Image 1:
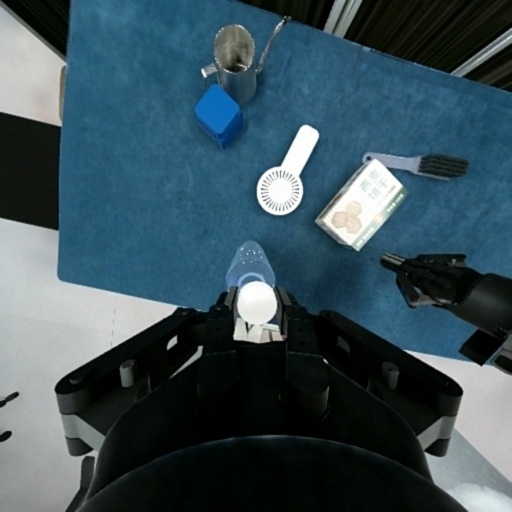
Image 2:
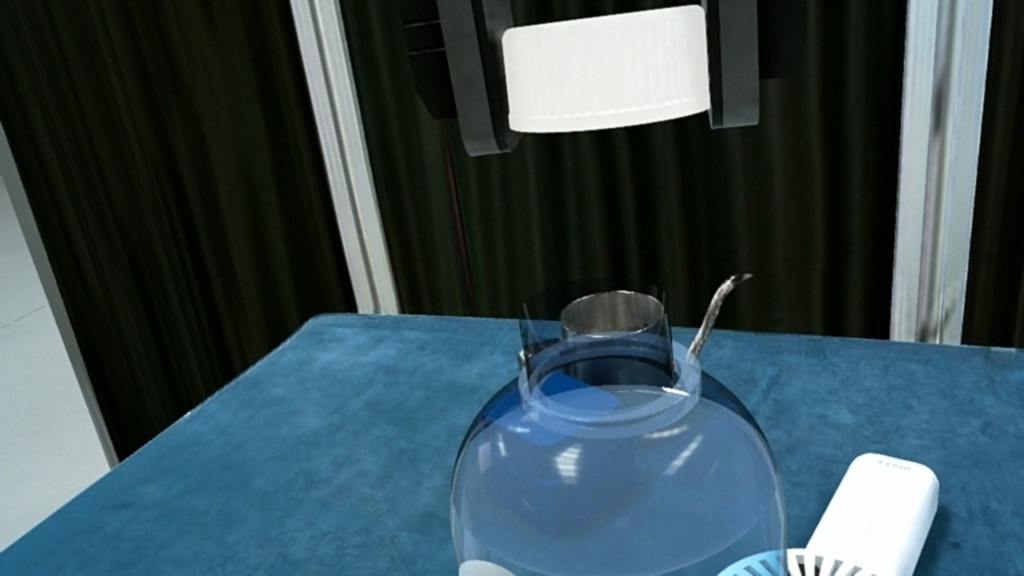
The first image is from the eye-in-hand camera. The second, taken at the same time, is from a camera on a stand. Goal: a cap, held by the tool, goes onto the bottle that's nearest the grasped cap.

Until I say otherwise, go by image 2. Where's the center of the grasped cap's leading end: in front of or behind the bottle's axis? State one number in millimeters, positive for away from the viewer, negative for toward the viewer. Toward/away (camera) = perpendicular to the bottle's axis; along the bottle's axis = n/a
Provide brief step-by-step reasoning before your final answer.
Image 2: leading end at (609, 115), bottle at (608, 371)
Image 1: leading end at (256, 299), bottle at (251, 287)
Let g be the gap along the axis, d the offset away from image 2's camera, and s the offset to the right in image 2
s ≈ 4.1 mm
In image 2 it looks 40.1 mm out along the axis: 0.87 g + 0.49 d - 0.01 s = 40.1
In image 1 it looks 10.9 mm out along the axis: 0.35 g - 0.94 d - 0.05 s = 10.9
Solving: g = 43.6 mm, d = 4.4 mm
Answer: 4.4
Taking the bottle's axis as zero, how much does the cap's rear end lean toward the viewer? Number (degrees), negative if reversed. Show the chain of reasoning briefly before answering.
If it were straight, the cap would be seen about 78° from end-on
It's seen about 84° from end-on
Its rear end leans 84 - 78 = 6° away from the viewer, so its leading end points toward the viewer
Answer: -6
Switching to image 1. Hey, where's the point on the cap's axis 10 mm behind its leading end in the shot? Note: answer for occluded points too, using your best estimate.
(257, 303)
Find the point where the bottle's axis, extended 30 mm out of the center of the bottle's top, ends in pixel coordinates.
(252, 298)
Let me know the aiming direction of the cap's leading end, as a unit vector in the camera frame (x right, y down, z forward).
[-0.02, -0.09, 1.00]
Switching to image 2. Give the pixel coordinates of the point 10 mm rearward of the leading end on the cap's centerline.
(604, 50)
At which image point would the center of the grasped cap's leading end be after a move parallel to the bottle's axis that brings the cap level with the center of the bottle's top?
(630, 357)
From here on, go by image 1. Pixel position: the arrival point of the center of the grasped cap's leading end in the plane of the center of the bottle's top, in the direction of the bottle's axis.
(255, 282)
